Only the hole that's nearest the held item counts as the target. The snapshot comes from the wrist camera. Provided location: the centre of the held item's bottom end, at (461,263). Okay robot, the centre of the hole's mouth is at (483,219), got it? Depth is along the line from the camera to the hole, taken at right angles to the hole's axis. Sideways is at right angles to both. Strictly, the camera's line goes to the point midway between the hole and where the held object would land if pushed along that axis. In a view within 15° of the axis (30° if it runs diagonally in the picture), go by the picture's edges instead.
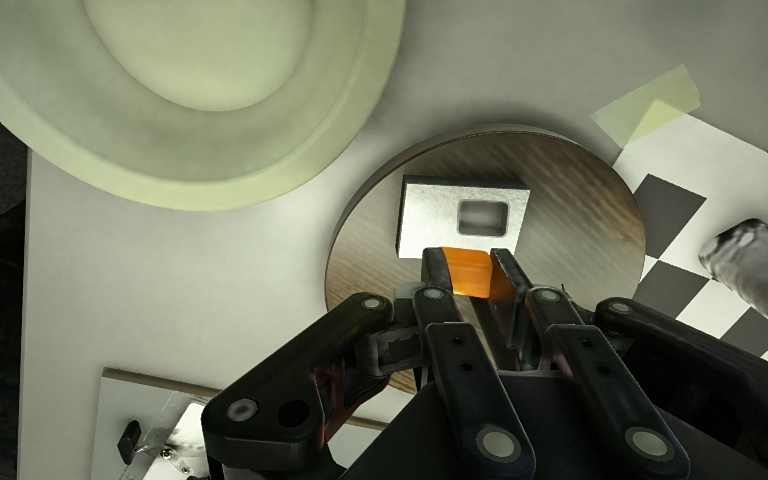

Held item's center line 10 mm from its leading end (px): (463,277)
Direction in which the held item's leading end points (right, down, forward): [0.09, -0.52, 0.85]
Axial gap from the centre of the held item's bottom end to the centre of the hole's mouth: 28 mm
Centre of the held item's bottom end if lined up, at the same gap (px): (501,249)
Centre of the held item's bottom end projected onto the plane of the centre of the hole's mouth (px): (448,231)
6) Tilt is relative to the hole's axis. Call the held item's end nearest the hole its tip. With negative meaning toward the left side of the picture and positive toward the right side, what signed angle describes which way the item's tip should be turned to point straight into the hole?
-9.2°
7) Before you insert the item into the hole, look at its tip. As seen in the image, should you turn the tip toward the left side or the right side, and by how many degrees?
The left side, 9.2 degrees
